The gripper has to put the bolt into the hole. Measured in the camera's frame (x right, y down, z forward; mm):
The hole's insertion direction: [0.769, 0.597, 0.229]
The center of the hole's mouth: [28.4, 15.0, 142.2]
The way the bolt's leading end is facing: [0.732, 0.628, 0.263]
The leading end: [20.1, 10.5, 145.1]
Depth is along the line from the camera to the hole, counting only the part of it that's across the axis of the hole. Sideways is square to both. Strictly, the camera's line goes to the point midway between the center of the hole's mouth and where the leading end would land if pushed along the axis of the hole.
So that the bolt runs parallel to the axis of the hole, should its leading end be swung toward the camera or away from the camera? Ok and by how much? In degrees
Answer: 2° toward
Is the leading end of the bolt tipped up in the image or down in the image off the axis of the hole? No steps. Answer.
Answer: down
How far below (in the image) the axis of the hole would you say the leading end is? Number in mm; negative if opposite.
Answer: 2
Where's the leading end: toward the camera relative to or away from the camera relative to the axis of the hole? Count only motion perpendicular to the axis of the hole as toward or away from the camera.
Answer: away
